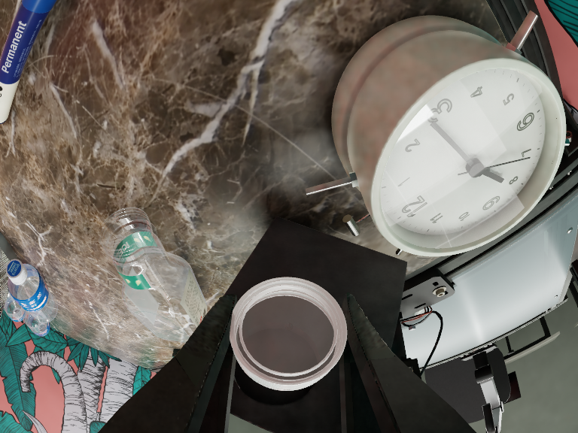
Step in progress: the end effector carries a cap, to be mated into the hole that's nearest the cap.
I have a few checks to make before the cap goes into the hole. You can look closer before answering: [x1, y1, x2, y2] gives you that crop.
[160, 223, 370, 433]
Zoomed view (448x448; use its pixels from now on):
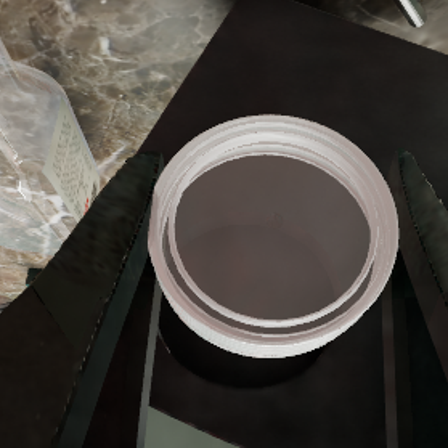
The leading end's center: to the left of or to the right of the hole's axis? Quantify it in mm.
3.6 mm right
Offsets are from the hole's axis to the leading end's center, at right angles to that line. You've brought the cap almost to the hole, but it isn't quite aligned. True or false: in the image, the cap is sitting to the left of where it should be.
False
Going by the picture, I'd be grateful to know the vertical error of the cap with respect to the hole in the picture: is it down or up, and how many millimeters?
Up, 3.0 mm
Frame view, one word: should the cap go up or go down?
down
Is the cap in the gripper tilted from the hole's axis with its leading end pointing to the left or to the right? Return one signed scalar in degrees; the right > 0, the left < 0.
-1
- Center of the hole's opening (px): (246, 296)
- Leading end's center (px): (268, 248)
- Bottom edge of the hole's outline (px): (244, 388)
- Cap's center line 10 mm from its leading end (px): (272, 231)
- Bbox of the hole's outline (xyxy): [150, 211, 341, 388]
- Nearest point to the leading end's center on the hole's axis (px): (248, 263)
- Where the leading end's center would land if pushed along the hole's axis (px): (262, 285)
